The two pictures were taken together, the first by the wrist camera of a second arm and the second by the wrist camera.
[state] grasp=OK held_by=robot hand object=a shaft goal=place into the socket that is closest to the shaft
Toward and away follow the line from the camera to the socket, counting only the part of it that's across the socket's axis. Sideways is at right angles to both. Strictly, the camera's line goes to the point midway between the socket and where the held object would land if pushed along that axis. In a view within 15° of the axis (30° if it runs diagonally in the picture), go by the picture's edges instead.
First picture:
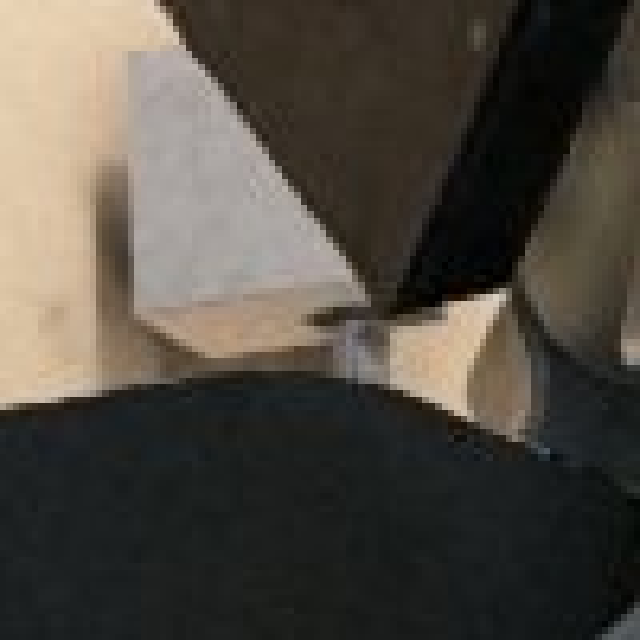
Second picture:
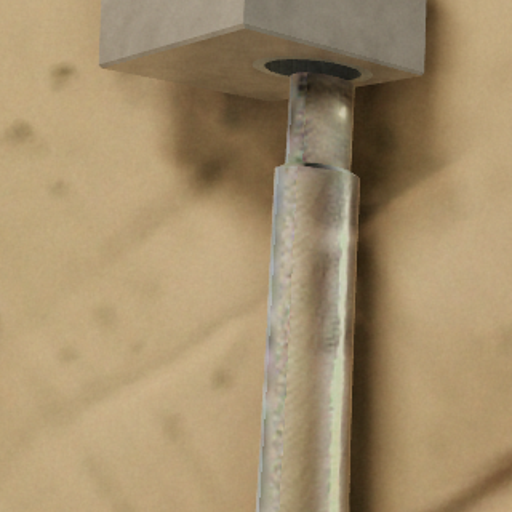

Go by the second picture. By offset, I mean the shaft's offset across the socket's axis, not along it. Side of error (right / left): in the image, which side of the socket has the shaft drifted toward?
Right
